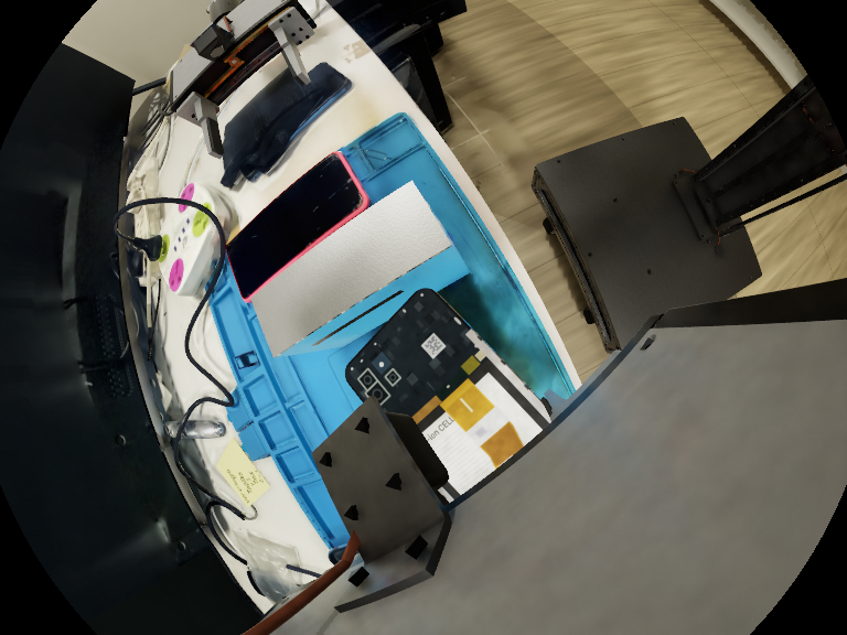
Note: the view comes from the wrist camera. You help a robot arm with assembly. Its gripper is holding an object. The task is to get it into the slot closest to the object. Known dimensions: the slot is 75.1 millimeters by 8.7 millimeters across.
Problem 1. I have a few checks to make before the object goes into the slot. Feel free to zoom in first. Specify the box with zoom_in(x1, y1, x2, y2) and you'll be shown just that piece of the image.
zoom_in(220, 200, 570, 550)
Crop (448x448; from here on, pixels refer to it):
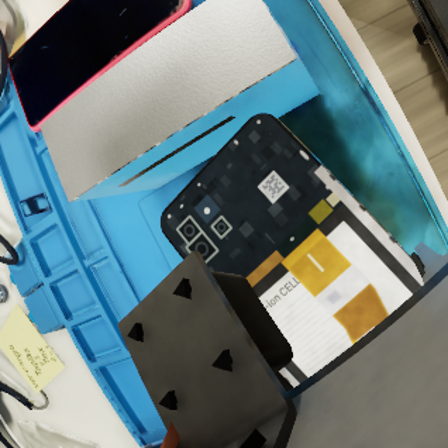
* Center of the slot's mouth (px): [172, 153]
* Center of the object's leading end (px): [208, 166]
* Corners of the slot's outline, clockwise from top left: [115, 187], [231, 115], [236, 117], [124, 186]
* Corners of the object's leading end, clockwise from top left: [255, 111], [261, 114], [166, 214], [158, 215]
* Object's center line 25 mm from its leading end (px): [243, 207]
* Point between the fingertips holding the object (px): [352, 323]
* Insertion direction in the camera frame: [-0.47, -0.88, 0.12]
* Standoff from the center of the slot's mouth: 18 mm
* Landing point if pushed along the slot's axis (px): [190, 132]
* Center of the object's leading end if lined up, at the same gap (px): [188, 184]

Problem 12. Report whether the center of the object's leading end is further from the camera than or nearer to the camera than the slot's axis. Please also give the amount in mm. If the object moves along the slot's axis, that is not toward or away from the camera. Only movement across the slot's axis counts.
Unclear from this view: probably between 33 mm nearer and 18 mm nearer. I'd look again from closer, or from another side.

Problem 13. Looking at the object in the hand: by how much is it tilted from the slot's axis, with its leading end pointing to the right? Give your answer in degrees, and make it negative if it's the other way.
-12.1

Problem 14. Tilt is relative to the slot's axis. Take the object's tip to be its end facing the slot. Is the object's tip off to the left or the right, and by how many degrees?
The left, 12.1°

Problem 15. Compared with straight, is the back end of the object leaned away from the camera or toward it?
Toward the camera

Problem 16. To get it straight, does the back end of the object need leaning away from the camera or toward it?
Away from the camera
